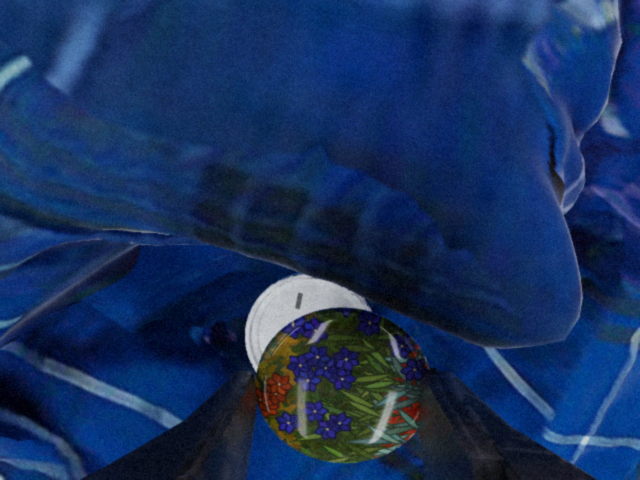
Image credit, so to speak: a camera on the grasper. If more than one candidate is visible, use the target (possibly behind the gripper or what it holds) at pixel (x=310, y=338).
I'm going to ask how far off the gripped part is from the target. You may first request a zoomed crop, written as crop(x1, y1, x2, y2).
crop(150, 130, 500, 480)
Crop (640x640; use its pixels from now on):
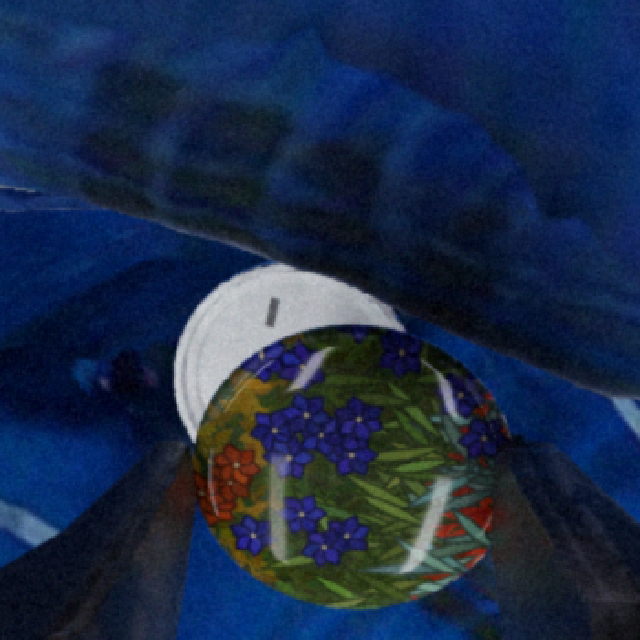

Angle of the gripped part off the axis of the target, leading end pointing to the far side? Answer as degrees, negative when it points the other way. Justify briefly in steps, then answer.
Leading end at [353, 467]
10 mm back along its center line: [352, 511]
If it were straight, that would be at [352, 498]
The difference has a component of 13.3 px to the far side
At about 7.47 px/mm, that's 13.3 / 7.47 = 1.8 mm
Its rear end leans asin(1.8 / 10) = 10° that way, so its leading end points to the near side
Answer: -10

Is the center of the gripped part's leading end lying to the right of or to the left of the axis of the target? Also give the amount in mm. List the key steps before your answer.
Leading end at [353, 467], target at [294, 381]
Gap along the axis ≈ 37.0 mm
Pushed straight on, it lands at [355, 382]
Its miss has a component of 61.1 px right
Scale that way ≈ 5.88 px/mm
Offset = 61.1 / 5.88 = 10.4 mm
Answer: right, 10.4 mm

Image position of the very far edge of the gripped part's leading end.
[335, 598]

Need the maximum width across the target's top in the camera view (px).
246 px

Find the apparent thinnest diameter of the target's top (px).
233 px

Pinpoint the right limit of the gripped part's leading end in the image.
[511, 485]

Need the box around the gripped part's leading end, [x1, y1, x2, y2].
[195, 322, 513, 599]

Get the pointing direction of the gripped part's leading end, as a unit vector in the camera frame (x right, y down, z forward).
[0.04, -0.32, 0.95]

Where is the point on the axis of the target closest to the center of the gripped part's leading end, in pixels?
[276, 465]
